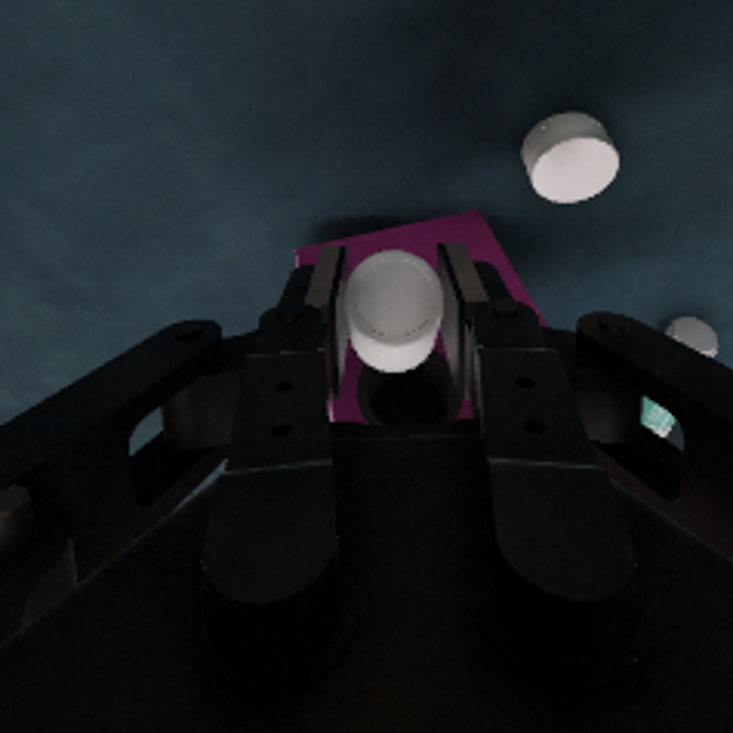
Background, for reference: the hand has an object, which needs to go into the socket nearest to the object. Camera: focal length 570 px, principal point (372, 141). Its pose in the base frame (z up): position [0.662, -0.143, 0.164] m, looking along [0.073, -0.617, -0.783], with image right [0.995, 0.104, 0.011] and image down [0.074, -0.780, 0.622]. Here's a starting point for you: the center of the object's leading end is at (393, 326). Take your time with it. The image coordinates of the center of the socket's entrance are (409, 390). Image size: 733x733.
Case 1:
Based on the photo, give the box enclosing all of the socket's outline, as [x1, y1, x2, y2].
[366, 351, 452, 433]
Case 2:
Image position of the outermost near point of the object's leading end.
(390, 372)
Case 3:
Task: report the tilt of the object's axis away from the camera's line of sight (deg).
17 degrees
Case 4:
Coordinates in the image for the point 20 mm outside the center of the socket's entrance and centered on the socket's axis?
(411, 353)
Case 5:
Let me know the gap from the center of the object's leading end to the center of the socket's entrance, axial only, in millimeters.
23.7 mm
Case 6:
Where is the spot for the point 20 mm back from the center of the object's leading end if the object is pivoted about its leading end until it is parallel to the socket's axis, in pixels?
(394, 282)
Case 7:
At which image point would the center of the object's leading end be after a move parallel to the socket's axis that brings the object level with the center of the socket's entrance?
(392, 370)
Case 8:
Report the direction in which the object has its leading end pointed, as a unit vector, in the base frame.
[0.12, -0.95, -0.29]
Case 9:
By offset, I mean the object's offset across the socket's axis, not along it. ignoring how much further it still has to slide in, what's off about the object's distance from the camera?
it's too far
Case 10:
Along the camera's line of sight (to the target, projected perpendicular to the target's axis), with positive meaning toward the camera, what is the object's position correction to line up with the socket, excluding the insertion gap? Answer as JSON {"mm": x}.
{"mm": 5.8}
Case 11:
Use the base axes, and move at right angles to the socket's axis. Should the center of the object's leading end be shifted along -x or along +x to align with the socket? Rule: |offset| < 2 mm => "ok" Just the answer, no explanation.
+x
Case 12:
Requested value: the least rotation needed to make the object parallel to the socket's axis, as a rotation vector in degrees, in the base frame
[-17, -2, -1]
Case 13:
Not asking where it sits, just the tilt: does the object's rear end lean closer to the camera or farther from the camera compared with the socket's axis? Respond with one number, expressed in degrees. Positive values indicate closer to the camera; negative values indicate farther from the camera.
17
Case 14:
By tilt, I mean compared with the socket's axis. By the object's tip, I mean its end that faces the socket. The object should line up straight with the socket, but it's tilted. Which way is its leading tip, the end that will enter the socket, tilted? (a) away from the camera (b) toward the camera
a
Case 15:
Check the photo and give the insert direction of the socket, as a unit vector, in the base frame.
[0.11, -0.99, 0.00]
